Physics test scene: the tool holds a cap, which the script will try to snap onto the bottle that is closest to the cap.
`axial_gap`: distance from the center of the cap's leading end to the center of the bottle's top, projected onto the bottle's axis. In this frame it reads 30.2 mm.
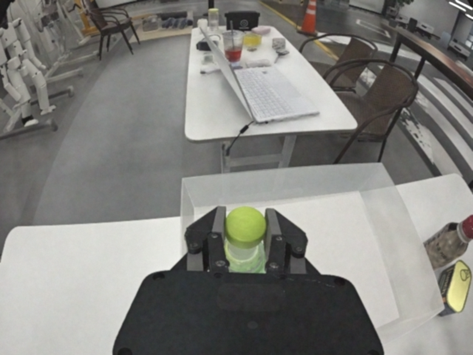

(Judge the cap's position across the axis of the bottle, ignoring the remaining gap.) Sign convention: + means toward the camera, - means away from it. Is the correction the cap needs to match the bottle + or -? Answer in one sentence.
The correction is -.
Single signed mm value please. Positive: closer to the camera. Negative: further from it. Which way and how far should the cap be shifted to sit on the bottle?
-2.9
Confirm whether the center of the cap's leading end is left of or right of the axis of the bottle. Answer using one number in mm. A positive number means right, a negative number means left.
0.7
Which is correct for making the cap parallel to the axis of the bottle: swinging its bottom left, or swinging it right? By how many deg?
0 degrees
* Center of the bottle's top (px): [242, 242]
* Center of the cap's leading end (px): [244, 230]
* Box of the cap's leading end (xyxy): [224, 213, 264, 249]
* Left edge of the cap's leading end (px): [224, 228]
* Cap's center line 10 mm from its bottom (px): [245, 224]
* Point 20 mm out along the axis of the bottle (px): [243, 232]
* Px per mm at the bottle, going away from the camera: 1.1
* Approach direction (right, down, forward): [-0.02, 0.62, 0.78]
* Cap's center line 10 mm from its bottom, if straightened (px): [245, 224]
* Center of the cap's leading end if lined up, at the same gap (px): [244, 227]
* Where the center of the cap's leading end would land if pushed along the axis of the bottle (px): [242, 245]
